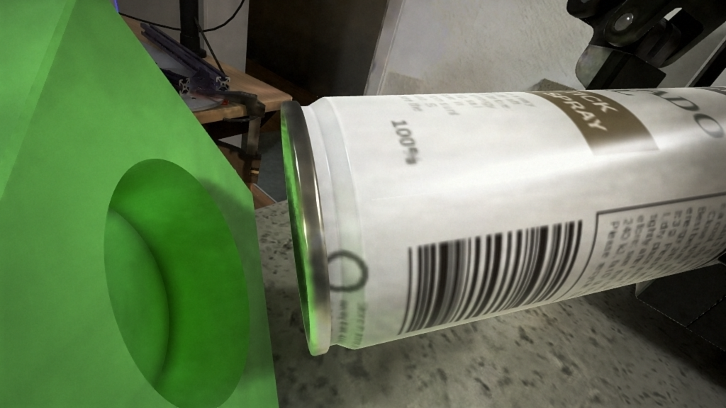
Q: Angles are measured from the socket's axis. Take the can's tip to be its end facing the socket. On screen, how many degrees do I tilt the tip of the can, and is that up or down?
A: 9°, down
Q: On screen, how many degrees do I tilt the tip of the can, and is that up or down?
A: 9°, down
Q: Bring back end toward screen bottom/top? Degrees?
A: Toward screen top, 9°
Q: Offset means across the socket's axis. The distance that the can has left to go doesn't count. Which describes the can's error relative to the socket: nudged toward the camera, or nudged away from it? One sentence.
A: It's nudged toward the camera.
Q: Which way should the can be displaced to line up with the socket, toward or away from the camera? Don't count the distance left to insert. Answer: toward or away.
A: away
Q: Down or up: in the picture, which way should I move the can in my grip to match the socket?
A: down
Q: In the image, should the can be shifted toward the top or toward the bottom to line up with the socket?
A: Toward the bottom
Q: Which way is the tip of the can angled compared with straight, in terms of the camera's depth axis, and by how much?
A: Toward the camera, 12°
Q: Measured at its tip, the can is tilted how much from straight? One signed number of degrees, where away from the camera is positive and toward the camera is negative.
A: -12°
